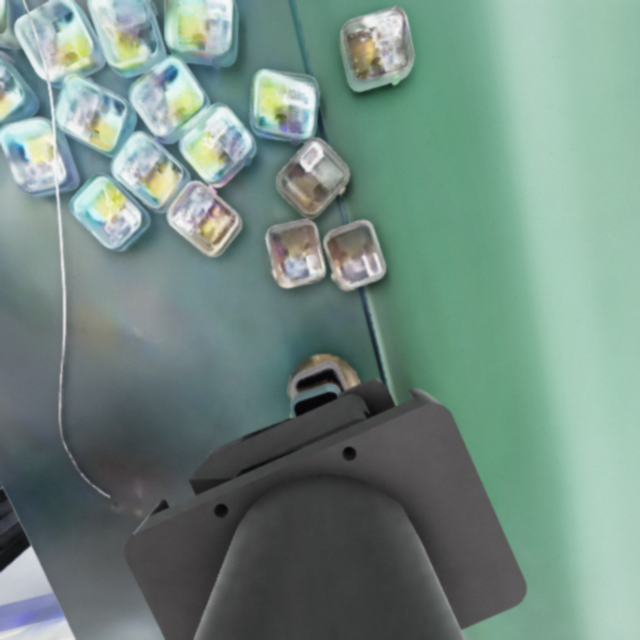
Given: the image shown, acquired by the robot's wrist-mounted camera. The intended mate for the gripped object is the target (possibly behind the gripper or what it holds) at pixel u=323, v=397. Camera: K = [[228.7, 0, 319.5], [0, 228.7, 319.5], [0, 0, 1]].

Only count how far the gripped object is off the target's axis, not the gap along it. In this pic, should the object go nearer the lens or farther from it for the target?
Nearer
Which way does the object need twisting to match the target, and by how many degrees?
Counterclockwise, 6°
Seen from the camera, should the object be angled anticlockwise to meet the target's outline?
Yes
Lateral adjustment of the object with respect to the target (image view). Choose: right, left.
Right
